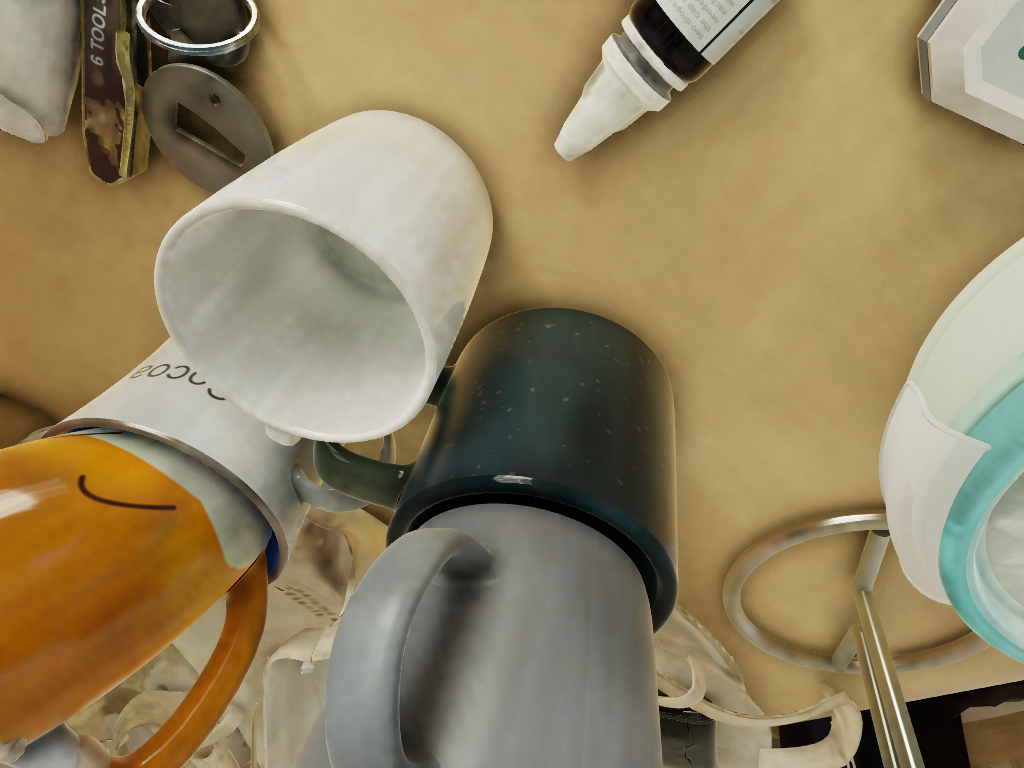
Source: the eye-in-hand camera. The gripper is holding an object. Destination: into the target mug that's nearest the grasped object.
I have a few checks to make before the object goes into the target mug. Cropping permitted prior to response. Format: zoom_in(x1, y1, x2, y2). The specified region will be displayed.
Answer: zoom_in(340, 308, 800, 768)
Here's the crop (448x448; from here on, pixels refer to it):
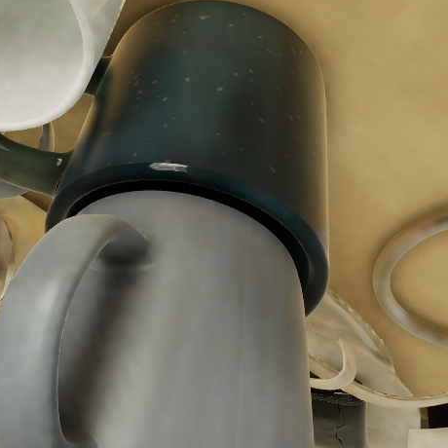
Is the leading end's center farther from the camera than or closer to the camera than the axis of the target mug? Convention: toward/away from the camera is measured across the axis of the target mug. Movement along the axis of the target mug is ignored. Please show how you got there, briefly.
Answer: Leading end at (177, 266), target mug at (180, 269)
Gap along the axis ≈ 2.7 mm
Pushed straight in, it lands at (179, 259)
Its miss has a component of 9.4 px closer to the camera
Scale that way ≈ 1.72 px/mm
Offset = 9.4 / 1.72 = 5.5 mm
Answer: closer
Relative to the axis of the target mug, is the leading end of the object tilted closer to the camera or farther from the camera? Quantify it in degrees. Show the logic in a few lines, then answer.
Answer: Leading end at (177, 266)
30 mm back along its center line: (159, 359)
If it were straight, that would be at (159, 359)
The difference has a component of 0.1 px closer to the camera
At about 1.62 px/mm, that's 0.1 / 1.62 = 0.1 mm
Its tail end leans asin(0.1 / 30) = 0° that way
Answer: 0°
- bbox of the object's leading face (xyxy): [65, 188, 298, 328]
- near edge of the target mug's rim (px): (196, 185)
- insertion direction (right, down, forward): [0.19, -0.62, 0.76]
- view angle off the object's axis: 58°
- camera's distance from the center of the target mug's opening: 20.4 cm
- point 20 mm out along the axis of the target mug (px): (168, 326)
